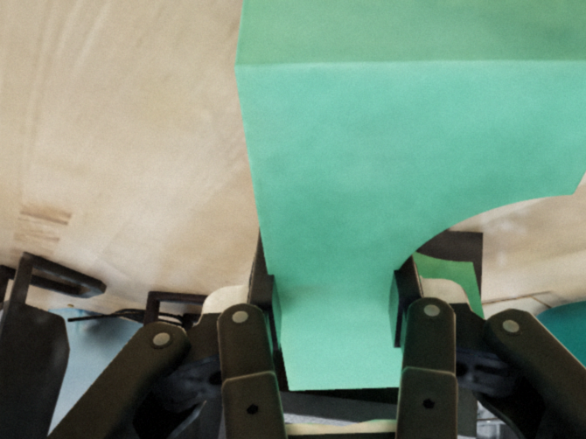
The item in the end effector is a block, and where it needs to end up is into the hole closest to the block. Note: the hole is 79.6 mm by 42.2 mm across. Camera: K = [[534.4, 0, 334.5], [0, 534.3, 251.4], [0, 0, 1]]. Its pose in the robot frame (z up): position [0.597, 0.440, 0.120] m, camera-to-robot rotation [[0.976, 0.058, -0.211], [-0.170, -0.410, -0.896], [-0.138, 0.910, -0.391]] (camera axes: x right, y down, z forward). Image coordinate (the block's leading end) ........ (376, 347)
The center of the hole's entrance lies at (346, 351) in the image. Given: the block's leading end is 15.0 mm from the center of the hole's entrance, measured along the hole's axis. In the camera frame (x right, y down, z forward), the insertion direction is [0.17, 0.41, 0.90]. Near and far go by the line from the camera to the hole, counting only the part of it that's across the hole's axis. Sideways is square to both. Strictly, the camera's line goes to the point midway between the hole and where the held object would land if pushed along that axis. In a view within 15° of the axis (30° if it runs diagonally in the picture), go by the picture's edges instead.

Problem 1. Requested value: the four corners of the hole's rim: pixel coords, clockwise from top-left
(272, 301), (437, 314), (431, 408), (256, 388)
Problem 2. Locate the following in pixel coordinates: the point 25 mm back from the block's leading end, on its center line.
(381, 318)
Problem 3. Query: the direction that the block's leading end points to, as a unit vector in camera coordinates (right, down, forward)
[-0.01, 0.59, 0.81]
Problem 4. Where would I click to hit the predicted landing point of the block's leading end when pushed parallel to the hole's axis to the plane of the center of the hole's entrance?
(380, 355)
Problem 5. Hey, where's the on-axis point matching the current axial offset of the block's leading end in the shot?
(341, 343)
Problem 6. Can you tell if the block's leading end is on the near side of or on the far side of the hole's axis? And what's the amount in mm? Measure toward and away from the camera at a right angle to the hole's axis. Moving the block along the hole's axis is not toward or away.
9 mm to the near side
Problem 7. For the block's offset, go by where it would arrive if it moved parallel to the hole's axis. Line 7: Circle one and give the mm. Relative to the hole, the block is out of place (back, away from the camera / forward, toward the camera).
Forward, toward the camera, 9 mm
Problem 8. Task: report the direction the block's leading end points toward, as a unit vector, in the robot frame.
[-0.14, -0.96, 0.22]
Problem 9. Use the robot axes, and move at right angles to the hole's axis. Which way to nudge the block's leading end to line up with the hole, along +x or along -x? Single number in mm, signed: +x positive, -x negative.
-15
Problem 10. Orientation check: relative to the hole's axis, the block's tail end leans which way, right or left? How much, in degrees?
14° right
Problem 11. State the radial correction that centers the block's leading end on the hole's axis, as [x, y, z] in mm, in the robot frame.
[-15.4, 0.0, -0.2]
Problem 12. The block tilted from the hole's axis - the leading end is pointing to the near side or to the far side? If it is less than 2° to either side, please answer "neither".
Near side
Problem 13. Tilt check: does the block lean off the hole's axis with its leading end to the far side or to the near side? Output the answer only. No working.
Near side
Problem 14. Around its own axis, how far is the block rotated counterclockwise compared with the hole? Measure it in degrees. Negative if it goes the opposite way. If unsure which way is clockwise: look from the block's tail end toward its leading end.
11
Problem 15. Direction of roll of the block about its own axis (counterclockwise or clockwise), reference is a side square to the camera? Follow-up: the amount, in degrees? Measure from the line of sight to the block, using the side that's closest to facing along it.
12° counterclockwise
